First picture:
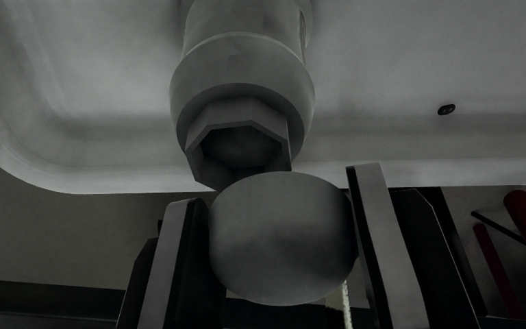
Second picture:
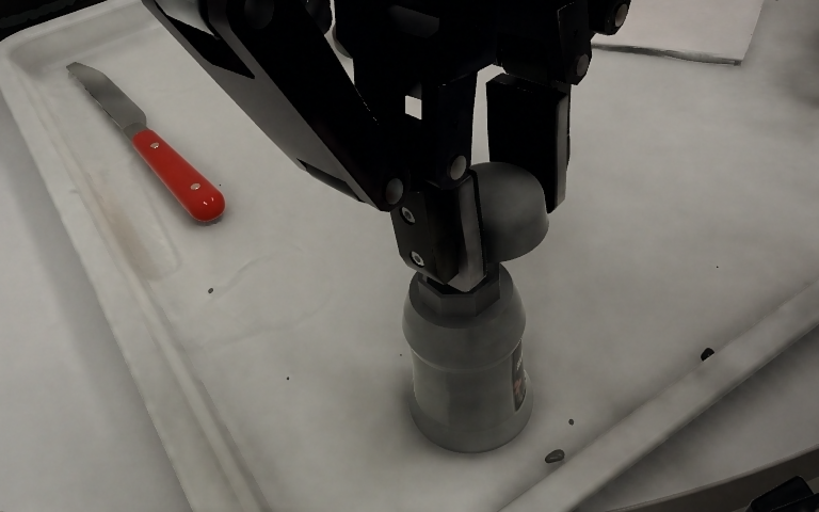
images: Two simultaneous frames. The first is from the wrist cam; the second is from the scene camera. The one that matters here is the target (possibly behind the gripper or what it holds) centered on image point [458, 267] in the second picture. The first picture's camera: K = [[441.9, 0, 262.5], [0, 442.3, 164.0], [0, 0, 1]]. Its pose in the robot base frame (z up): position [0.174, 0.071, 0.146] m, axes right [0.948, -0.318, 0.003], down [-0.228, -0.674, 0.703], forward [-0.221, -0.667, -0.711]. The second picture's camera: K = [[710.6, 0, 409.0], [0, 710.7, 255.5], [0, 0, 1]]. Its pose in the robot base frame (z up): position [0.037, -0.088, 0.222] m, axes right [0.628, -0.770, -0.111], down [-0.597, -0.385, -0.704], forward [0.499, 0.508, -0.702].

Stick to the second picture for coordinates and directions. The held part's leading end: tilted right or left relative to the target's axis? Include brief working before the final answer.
Leading end at (491, 223)
10 mm back along its center line: (489, 195)
If it were straight, that would be at (490, 195)
The difference has a component of 1.2 px left
At about 3.79 px/mm, that's 1.2 / 3.79 = 0.3 mm
Its back end leans asin(0.3 / 10) = 2° that way, so its leading end points right
Answer: right
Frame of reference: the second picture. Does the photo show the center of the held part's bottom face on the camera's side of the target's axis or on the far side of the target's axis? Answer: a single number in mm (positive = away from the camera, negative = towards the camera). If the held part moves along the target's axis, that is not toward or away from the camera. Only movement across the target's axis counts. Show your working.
The second picture: leading end at (491, 223), target at (458, 267)
The first picture: leading end at (281, 224), target at (239, 161)
Let g be the gap along the axis, d the offset away from the second picture's camera, and s the offset to the right in the second picture
s ≈ 10.0 mm
In the second picture it looks 11.3 mm out along the axis: 0.69 g + 0.72 d - 0.03 s = 11.3
In the first picture it looks 12.9 mm out along the axis: 0.7 g - 0.62 d + 0.35 s = 12.9
Solving: g = 15.0 mm, d = 1.8 mm
Answer: 1.8
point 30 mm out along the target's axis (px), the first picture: (233, 276)
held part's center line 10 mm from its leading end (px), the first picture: (282, 264)
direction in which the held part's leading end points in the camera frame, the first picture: [0.01, -0.67, 0.74]
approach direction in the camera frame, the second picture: [0.11, 0.70, 0.70]
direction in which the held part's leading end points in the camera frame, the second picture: [0.14, 0.72, 0.68]
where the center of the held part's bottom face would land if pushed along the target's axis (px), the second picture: (493, 261)
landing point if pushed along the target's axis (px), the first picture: (279, 174)
